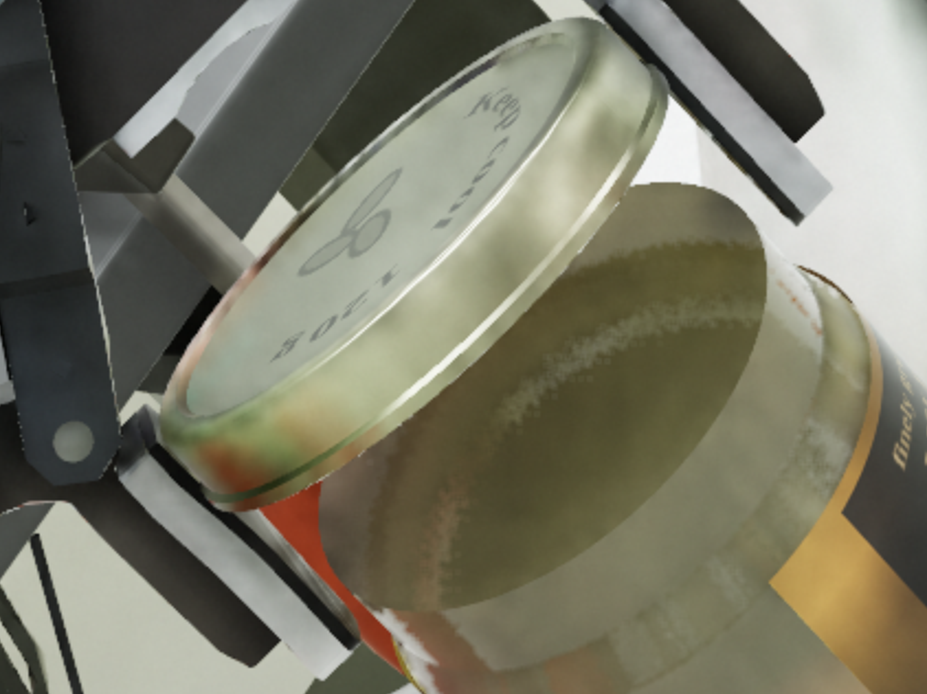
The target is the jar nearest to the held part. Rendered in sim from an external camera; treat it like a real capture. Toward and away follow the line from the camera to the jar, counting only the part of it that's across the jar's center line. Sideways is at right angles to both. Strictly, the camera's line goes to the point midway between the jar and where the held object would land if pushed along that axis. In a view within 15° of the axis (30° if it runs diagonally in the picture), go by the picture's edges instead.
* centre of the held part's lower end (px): x=437, y=290
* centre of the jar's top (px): x=538, y=392
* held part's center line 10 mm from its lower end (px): x=382, y=232
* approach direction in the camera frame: [0.61, 0.63, 0.48]
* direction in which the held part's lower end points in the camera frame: [0.68, 0.70, 0.20]
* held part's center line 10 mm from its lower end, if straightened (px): x=389, y=238
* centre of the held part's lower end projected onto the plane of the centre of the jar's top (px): x=537, y=397
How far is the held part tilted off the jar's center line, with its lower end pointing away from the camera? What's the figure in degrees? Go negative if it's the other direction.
-17
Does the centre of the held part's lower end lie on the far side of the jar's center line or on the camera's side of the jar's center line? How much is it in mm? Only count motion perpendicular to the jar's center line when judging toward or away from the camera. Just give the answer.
0.6 mm to the camera's side
